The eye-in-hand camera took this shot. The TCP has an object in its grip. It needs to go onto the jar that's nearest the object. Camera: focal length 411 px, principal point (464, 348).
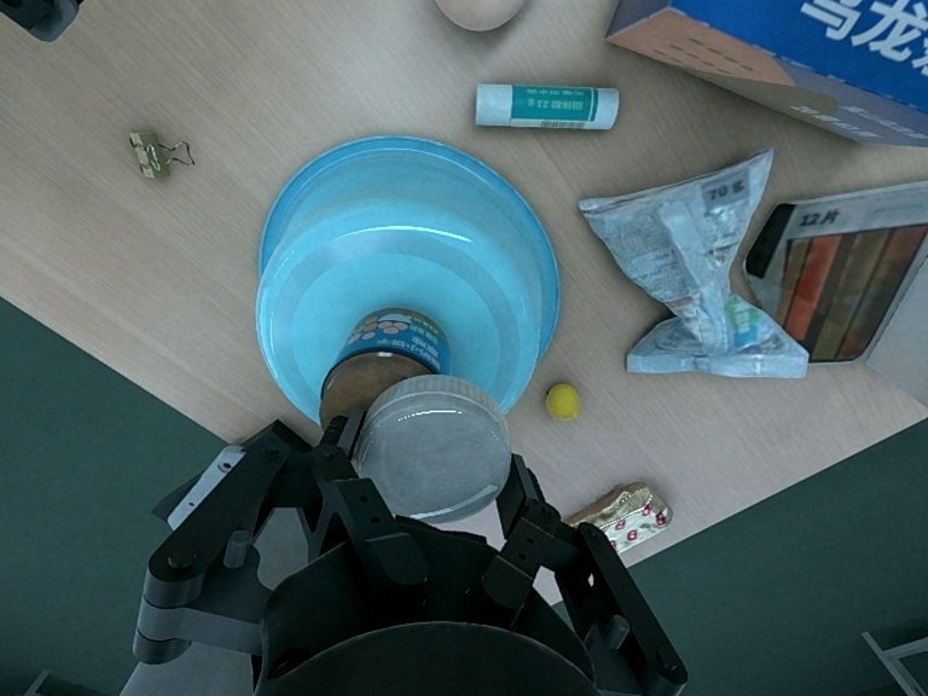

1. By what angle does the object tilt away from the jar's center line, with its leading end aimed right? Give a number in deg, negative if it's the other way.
0
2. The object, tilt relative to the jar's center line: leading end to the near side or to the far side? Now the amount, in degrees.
Far side, 5 deg
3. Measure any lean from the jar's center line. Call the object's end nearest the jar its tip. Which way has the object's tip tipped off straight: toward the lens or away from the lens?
Away from the lens, by 5°.
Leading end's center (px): (436, 437)
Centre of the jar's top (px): (381, 421)
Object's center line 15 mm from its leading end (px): (434, 457)
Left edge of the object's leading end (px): (363, 425)
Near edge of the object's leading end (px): (449, 375)
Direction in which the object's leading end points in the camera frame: [-0.02, -0.42, 0.91]
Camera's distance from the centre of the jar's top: 21.5 cm
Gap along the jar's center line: 8.9 mm
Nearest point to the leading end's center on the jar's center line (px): (377, 433)
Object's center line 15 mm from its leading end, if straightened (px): (433, 459)
